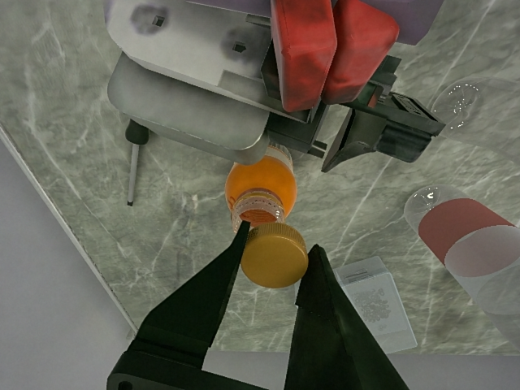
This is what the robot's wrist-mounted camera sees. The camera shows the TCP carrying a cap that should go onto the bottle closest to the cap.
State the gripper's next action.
Swing the cap's tail end 7 degrees away from the camera, pivoting on its leading end. Shift the cap 12 mm left and 2 mm toward the camera. Then slide it straight on.

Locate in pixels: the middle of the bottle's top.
(256, 227)

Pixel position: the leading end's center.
(273, 249)

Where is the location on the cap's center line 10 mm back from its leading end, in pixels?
(273, 260)

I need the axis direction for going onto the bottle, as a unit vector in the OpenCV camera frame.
[0.05, -0.50, 0.86]

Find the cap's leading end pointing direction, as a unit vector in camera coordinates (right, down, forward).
[0.07, -0.40, 0.91]

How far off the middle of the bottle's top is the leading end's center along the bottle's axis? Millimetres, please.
18 mm

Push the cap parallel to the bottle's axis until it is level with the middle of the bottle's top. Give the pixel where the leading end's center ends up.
(273, 231)

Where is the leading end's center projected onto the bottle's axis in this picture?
(255, 246)
